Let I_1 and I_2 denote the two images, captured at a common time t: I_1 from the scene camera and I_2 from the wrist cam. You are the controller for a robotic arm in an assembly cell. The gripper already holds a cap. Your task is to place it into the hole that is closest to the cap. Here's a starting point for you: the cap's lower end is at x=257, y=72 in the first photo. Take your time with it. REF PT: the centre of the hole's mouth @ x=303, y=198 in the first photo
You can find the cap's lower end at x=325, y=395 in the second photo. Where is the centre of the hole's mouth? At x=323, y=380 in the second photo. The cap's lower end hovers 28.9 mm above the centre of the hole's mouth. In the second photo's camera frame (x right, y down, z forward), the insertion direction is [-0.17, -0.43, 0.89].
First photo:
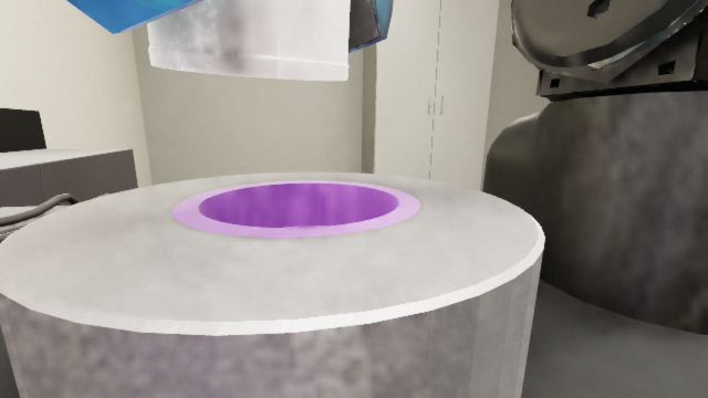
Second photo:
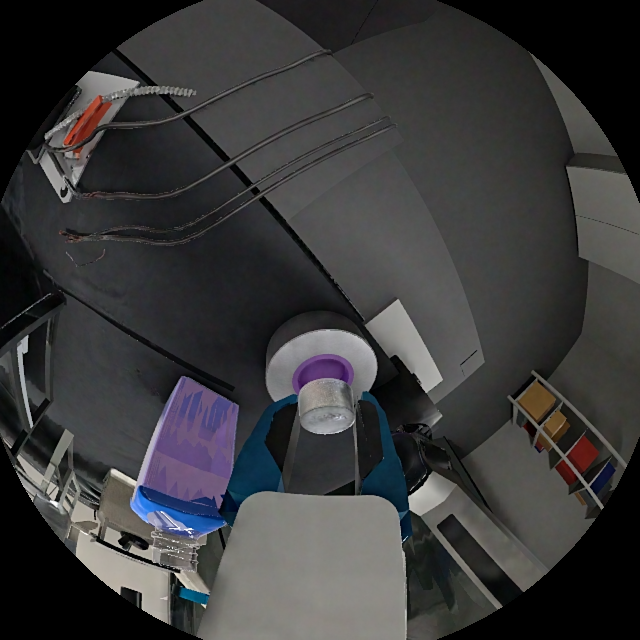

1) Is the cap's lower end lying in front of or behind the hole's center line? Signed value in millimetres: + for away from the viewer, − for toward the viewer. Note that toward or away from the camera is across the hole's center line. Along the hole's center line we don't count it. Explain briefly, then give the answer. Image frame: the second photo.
The second photo: leading end at x=325, y=395, hole at x=323, y=380
The first photo: leading end at x=257, y=72, hole at x=303, y=198
Let g be the gap along the axis, d the offset away from the second photo's camera, and s the offset to the right in the second photo
s ≈ -1.7 mm
In the second photo it looks 11.9 mm out along the axis: 0.66 g + 0.75 d = 11.9
In the first photo it looks 28.7 mm out along the axis: 0.98 g - 0.09 d + 0.2 s = 28.7
Solving: g = 28.8 mm, d = -9.4 mm
Final answer: -9.4
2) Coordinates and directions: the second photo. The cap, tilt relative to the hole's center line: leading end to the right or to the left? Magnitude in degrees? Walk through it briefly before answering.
Leading end at x=325, y=395
20 mm back along its center line: x=327, y=417
If it were straight, that would be at x=331, y=414
The difference has a component of 4.6 px to the left
At about 1.44 px/mm, that's 4.6 / 1.44 = 3.2 mm
Its tail end leans asin(3.2 / 20) = 9° that way, so its leading end points to the right
Final answer: 9° right
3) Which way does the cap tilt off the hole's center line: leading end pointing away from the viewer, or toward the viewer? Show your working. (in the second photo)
Leading end at x=325, y=395
20 mm back along its center line: x=327, y=417
If it were straight, that would be at x=331, y=414
The difference has a component of 2.0 px away from the viewer
At about 0.89 px/mm, that's 2.0 / 0.89 = 2.2 mm
Its tail end leans asin(2.2 / 20) = 6° that way, so its leading end points toward the viewer
Final answer: Toward
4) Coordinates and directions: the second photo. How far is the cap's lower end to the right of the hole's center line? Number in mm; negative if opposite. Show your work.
Leading end at x=325, y=395, hole at x=323, y=380
Gap along the axis ≈ 28.9 mm
Pushed straight in, it lands at x=319, y=372
Its miss has a component of 2.0 px to the left
Scale that way ≈ 1.16 px/mm
Offset = 2.0 / 1.16 = 1.7 mm
Final answer: -1.7
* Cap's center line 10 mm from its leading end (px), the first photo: x=255, y=22
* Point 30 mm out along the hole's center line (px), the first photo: x=300, y=67
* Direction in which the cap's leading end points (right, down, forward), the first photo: [-0.08, 0.92, 0.39]
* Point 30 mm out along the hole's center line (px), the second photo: x=330, y=404
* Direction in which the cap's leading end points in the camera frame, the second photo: [-0.04, -0.56, 0.83]
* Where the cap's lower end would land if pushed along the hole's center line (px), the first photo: x=264, y=197
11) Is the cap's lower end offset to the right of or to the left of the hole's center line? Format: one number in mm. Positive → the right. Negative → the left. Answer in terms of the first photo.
-9.3
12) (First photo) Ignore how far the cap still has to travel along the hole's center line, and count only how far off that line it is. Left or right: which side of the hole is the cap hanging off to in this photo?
left
